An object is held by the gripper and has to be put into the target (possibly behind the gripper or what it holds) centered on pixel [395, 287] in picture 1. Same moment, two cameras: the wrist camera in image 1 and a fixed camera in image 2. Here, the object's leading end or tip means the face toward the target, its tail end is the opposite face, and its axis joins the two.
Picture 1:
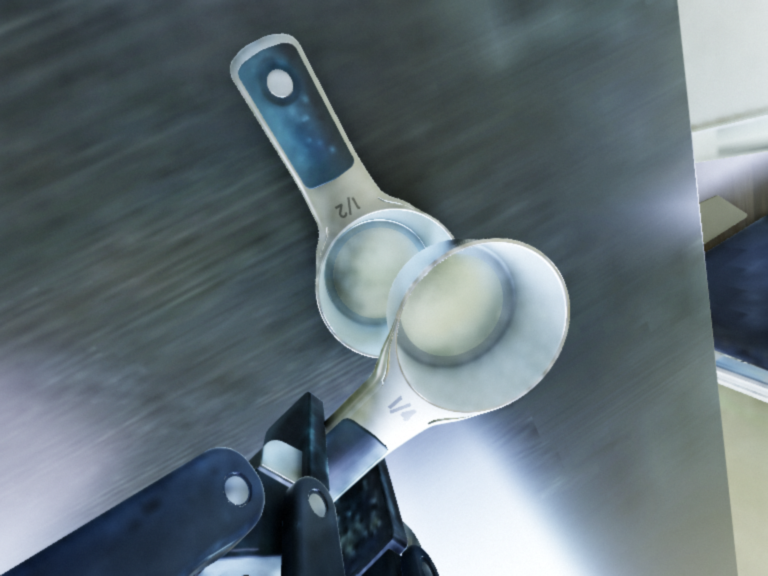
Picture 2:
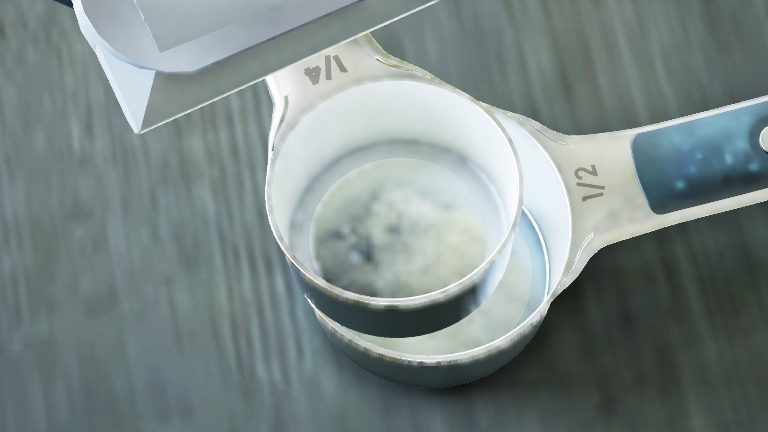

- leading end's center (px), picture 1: (452, 306)
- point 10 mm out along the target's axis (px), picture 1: (401, 292)
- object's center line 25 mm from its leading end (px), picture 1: (484, 333)
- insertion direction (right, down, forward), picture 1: [-0.23, -0.22, 0.95]
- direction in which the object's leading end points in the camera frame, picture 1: [-0.17, -0.27, 0.95]
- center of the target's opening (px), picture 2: (429, 223)
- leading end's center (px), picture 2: (398, 238)
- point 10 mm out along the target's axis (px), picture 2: (429, 207)
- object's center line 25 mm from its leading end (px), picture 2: (394, 188)
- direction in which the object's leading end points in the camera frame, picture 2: [0.05, 0.46, 0.89]
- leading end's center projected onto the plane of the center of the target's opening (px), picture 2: (401, 278)
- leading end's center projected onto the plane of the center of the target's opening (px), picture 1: (427, 291)

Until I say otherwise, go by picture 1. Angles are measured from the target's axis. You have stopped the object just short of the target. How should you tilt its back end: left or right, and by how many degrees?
Right, 4°

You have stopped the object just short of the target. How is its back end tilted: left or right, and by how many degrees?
Left, 4°

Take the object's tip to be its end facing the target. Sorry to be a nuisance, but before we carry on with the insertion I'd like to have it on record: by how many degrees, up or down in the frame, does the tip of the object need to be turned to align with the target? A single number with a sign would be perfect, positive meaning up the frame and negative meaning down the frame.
-2°

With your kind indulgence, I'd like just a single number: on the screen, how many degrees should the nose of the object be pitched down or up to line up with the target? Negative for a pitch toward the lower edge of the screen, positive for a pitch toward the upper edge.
-2°

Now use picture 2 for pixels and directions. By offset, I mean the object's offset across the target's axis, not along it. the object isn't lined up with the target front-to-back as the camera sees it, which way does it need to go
back, away from the camera
